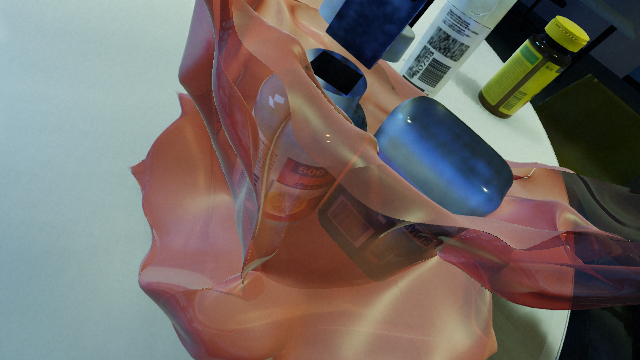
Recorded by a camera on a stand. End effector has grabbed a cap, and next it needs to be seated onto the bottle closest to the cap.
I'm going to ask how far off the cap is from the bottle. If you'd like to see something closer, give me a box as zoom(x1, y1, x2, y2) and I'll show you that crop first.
zoom(270, 0, 420, 150)
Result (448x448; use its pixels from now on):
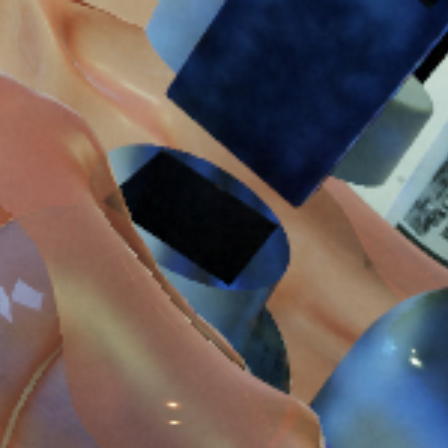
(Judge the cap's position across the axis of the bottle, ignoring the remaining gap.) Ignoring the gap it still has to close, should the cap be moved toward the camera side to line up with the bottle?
Yes
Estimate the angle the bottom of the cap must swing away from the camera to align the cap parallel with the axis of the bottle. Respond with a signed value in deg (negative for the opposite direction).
12
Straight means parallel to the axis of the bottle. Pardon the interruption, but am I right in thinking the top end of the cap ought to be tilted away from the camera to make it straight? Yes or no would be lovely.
No
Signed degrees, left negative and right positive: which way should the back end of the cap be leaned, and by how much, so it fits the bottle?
-3°
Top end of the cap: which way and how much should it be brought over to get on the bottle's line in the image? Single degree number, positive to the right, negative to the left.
-3°
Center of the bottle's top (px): (194, 214)
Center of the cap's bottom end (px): (270, 101)
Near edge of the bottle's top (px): (165, 269)
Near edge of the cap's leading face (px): (255, 135)
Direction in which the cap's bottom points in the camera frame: [-0.47, 0.67, 0.58]
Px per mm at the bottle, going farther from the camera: 3.7
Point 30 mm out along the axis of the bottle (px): (294, 15)
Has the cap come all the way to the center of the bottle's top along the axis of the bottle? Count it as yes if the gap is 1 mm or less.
No
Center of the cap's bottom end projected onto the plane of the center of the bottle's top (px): (224, 189)
